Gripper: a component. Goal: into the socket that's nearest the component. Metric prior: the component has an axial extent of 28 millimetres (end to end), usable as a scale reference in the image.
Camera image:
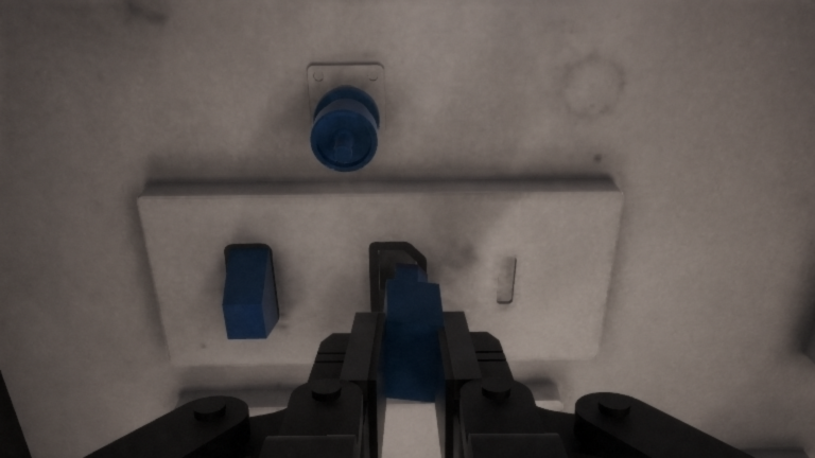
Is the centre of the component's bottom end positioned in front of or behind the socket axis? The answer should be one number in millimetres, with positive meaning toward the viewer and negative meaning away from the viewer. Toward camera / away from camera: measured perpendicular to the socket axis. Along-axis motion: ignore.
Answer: -2.0
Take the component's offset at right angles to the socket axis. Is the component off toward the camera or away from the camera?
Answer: away from the camera
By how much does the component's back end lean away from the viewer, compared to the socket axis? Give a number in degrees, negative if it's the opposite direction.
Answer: 0
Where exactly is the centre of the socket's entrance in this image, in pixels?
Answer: (398, 282)
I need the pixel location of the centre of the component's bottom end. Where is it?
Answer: (408, 293)
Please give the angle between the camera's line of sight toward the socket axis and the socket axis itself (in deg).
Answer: 32 degrees
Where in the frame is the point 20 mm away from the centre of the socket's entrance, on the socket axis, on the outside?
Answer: (399, 328)
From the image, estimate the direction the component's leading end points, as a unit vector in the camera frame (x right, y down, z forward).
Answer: [-0.01, -0.46, 0.89]
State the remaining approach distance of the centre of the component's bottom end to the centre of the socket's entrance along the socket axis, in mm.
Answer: 2.6 mm
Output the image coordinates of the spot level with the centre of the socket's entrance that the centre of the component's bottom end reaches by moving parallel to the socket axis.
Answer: (408, 288)
